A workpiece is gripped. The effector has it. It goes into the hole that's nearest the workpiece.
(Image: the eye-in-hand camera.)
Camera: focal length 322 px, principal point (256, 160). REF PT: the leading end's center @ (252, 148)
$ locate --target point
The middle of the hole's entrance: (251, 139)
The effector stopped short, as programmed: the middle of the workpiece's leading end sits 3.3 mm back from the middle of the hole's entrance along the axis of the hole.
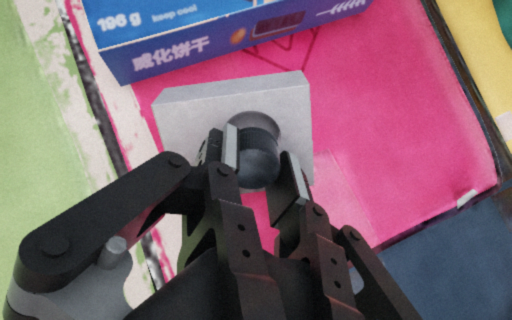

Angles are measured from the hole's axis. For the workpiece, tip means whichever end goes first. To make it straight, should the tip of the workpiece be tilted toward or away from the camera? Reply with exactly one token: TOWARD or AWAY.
AWAY
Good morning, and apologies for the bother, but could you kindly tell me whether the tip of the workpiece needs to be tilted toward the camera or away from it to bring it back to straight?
Away
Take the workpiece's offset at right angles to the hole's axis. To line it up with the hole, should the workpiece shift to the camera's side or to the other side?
the camera's side
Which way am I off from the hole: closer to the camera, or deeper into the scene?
Deeper into the scene.
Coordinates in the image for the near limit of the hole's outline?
(250, 110)
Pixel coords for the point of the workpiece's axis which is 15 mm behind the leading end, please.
(252, 166)
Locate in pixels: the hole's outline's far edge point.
(251, 165)
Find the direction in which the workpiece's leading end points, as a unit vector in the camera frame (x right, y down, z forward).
[-0.01, -0.63, 0.78]
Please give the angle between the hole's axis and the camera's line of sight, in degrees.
25°
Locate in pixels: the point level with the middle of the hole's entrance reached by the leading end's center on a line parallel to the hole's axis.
(252, 145)
